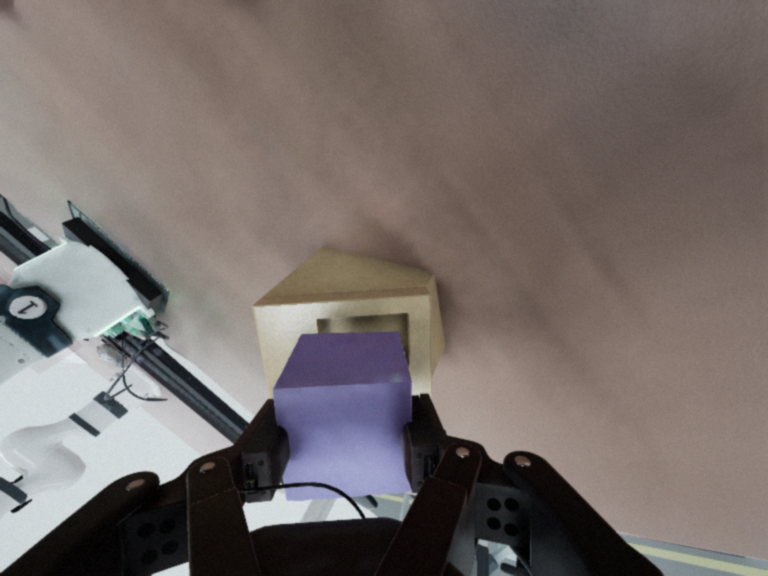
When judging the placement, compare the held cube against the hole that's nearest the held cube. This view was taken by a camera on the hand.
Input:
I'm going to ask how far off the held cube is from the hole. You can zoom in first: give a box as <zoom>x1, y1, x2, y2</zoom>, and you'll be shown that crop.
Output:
<zoom>240, 270, 480, 510</zoom>
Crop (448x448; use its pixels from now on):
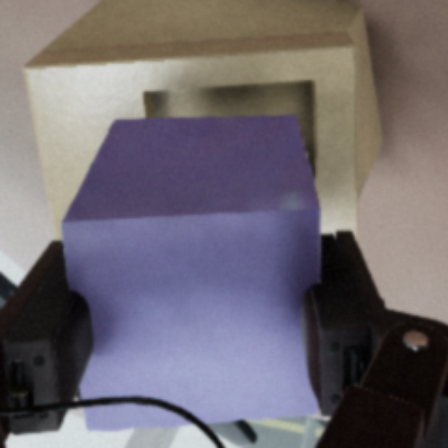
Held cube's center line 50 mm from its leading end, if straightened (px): x=194, y=303
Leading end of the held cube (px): x=208, y=193
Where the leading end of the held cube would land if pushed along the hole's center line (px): x=213, y=155
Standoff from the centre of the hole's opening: 26 mm
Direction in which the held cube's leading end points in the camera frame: [-0.06, -0.25, 0.97]
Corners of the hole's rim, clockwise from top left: x=142, y=91, x=315, y=79, x=320, y=224, x=160, y=235
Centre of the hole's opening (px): x=235, y=160
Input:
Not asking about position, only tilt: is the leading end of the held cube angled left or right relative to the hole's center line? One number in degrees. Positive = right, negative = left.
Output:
-1
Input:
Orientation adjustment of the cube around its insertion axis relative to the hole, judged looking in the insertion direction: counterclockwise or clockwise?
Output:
counterclockwise
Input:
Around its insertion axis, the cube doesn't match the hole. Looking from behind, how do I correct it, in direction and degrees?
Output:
Counter-clockwise by 3°
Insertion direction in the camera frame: [-0.03, -0.28, 0.96]
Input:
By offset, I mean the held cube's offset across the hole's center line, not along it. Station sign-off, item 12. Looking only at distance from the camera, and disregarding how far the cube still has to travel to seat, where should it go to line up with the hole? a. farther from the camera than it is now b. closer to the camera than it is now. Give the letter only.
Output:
a
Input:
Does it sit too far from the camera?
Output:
No.
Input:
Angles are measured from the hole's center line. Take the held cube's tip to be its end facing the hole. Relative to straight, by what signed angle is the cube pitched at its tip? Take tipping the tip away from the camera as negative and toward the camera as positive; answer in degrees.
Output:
-2°
